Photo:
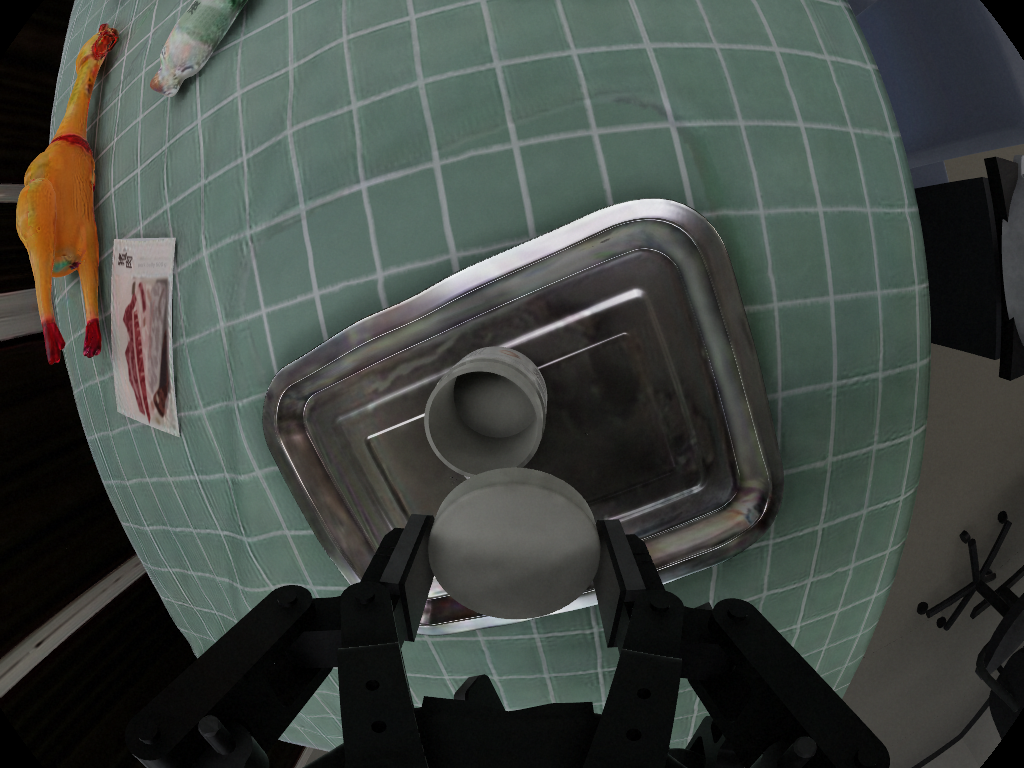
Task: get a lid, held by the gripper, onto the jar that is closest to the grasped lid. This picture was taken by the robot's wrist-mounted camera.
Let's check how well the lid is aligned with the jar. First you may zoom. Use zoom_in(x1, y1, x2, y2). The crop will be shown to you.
zoom_in(330, 300, 690, 660)
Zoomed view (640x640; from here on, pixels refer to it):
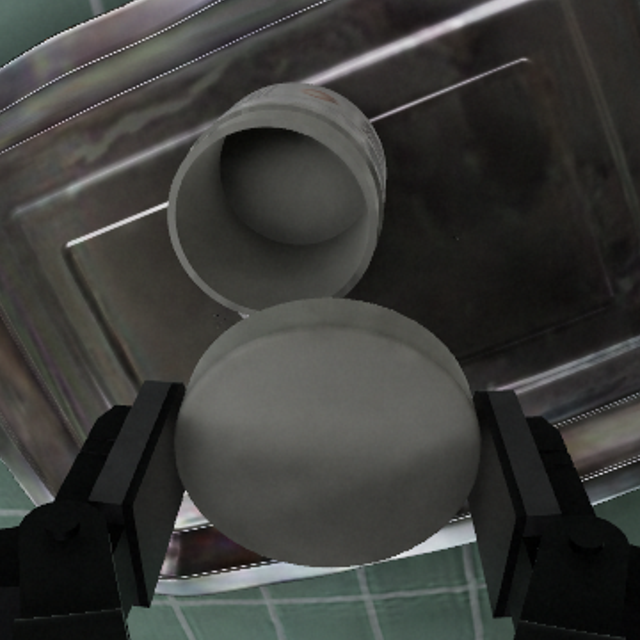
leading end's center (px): [328, 426]
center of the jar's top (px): [270, 223]
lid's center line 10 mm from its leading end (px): [327, 458]
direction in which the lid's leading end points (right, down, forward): [0.03, -0.24, 0.97]
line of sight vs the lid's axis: 35 degrees
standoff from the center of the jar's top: 34.6 mm
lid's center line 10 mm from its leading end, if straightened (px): [323, 458]
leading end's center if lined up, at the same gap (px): [237, 290]
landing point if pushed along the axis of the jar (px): [342, 338]
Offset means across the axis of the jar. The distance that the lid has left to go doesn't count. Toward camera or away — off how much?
22.1 mm away from the camera.
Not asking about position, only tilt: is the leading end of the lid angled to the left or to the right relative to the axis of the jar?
left
